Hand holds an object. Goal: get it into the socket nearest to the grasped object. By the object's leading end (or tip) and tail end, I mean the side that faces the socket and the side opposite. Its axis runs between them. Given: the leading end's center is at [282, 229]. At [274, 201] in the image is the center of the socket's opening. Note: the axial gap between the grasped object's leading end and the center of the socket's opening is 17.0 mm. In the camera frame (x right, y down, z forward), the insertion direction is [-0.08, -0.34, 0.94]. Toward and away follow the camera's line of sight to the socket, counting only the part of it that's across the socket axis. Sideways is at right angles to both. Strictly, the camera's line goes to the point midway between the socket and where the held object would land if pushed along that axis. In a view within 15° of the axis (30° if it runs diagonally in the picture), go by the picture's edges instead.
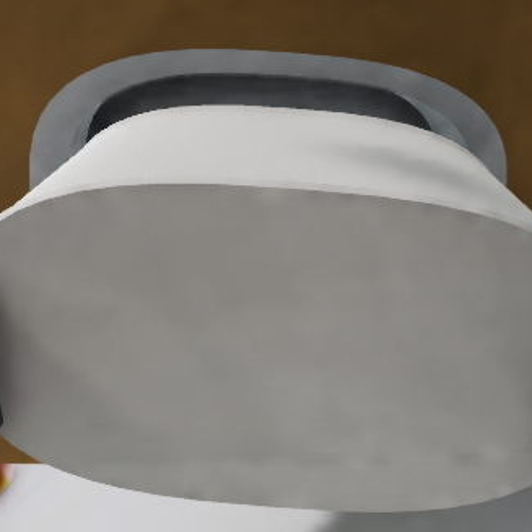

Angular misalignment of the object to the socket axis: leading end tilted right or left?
Right

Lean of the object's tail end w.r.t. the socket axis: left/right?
Left

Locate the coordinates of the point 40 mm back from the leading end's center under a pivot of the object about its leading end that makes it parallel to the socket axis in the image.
[322, 332]

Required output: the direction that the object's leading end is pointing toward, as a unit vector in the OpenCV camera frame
[0.03, -0.39, 0.92]

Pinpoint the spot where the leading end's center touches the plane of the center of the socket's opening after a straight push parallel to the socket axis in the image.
[272, 203]

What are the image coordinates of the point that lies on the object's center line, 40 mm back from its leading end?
[281, 349]
